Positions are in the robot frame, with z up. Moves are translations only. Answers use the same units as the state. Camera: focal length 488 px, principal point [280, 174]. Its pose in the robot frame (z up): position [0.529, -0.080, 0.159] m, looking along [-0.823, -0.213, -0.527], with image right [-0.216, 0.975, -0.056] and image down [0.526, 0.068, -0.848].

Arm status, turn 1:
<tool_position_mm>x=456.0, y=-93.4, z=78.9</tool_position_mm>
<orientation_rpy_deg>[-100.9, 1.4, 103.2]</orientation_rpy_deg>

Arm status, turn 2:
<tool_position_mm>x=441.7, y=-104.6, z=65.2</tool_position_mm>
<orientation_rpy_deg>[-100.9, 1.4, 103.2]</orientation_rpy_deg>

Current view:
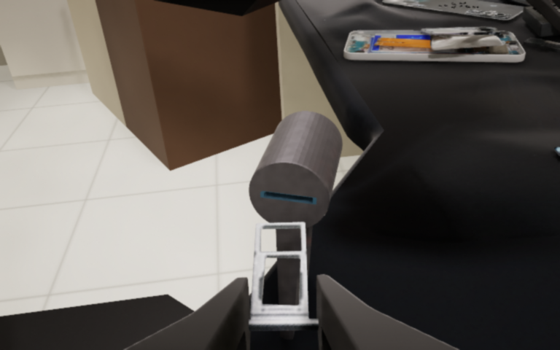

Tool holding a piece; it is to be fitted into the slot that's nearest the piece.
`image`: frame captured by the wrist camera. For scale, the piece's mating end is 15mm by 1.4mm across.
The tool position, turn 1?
x=456.0, y=-93.4, z=78.9
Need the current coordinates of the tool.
x=441.7, y=-104.6, z=65.2
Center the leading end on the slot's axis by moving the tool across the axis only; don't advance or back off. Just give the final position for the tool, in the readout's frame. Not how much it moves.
x=441.7, y=-105.2, z=64.8
